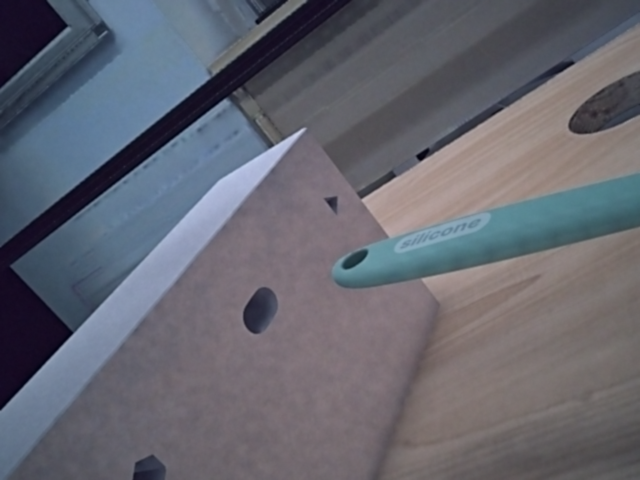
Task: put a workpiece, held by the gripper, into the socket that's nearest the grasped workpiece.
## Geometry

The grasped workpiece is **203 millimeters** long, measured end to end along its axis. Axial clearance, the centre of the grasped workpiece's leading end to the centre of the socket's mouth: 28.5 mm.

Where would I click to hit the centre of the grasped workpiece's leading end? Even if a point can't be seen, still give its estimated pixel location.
[335, 273]
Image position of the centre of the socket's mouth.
[260, 310]
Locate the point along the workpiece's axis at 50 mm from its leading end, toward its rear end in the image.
[523, 227]
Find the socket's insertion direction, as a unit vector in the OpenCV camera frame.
[-0.70, 0.31, 0.64]
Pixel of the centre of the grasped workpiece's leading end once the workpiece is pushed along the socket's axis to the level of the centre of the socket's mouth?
[263, 302]
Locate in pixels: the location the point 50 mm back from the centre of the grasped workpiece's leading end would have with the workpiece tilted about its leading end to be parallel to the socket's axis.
[512, 205]
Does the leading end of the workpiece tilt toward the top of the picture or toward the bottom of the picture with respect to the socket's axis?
up
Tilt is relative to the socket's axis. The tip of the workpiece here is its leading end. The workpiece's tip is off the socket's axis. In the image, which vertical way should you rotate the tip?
Down
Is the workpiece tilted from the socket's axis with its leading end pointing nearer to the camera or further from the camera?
nearer
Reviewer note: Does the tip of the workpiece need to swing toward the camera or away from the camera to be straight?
The tip needs to swing 2° away from the camera.
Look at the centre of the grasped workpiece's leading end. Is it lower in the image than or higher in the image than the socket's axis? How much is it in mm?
higher, 1.9 mm
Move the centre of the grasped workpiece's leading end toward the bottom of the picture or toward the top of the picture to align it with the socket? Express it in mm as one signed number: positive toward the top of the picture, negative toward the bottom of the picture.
-1.9
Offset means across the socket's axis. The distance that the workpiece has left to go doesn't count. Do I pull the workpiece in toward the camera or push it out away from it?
Pull it in toward the camera, 1.8 mm.
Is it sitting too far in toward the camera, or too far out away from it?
Too far out away from it
